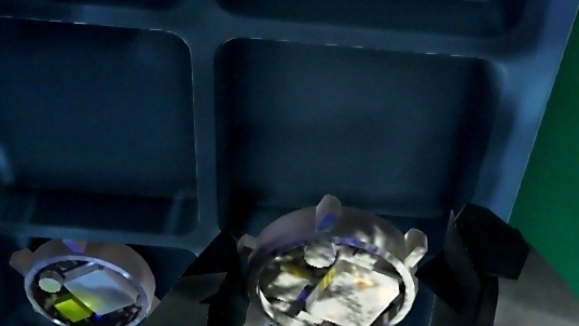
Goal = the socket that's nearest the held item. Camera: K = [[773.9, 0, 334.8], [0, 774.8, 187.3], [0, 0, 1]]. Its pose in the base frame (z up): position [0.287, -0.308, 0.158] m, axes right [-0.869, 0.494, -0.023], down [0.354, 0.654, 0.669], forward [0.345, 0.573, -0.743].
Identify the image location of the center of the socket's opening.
(349, 159)
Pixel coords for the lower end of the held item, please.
(332, 259)
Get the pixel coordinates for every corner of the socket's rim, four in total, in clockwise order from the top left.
(214, 35), (508, 61), (454, 256), (219, 239)
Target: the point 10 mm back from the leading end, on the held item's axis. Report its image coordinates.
(331, 294)
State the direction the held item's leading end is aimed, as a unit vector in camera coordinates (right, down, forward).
[0.03, -0.69, 0.73]
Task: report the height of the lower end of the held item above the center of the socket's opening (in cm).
2.53 cm
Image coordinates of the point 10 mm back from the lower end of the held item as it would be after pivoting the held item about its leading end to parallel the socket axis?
(331, 294)
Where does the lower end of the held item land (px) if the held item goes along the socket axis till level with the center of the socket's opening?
(335, 183)
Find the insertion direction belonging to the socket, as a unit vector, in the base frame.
[0.00, 0.00, -1.00]
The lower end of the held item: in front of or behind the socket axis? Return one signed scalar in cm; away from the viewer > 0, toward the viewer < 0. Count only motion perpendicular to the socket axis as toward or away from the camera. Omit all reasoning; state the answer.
+0.79
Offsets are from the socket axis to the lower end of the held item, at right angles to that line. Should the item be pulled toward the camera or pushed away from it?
pulled
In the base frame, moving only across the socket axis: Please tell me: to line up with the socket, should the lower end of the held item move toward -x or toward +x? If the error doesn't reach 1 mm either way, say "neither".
-x
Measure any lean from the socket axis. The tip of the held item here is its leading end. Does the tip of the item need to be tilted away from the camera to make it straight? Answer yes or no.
yes
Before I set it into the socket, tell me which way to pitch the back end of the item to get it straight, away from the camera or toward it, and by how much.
Toward the camera by 2°
